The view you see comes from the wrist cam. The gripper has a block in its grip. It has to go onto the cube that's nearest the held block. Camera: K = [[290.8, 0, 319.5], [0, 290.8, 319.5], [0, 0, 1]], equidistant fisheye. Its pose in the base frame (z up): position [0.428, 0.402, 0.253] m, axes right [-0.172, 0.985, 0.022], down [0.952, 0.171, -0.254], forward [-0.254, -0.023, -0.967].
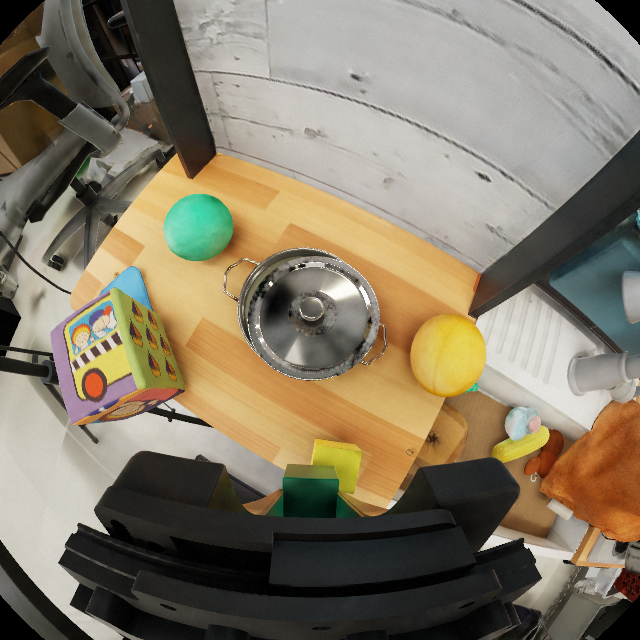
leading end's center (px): [309, 486]
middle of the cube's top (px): [335, 470]
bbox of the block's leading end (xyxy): [285, 463, 334, 507]
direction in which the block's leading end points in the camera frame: [-0.03, 0.23, 0.97]
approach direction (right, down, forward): [-0.02, 0.25, 0.97]
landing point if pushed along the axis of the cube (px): [310, 484]
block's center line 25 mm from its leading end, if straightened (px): [309, 500]
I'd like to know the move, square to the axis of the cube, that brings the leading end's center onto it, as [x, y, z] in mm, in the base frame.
[-11.9, 13.8, 0.0]
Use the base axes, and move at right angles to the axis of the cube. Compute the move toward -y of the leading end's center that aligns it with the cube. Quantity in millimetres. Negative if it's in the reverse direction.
-13.8
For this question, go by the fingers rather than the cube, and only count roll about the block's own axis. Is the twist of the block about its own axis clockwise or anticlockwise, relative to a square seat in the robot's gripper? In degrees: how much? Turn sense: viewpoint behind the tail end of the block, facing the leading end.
clockwise, 1°
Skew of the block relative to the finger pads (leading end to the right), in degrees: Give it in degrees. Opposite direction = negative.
1
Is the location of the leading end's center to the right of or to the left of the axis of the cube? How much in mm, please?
left, 16.6 mm
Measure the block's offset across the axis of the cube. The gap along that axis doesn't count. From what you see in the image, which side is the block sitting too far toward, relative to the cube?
The left
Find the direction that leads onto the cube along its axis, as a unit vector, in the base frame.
[0.00, 0.00, -1.00]
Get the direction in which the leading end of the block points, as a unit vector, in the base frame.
[-0.02, -0.01, -1.00]
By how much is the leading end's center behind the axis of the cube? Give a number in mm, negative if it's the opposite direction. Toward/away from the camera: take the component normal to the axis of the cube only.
7.7
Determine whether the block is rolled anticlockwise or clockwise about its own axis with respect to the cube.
anticlockwise
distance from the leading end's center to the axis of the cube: 18.2 mm
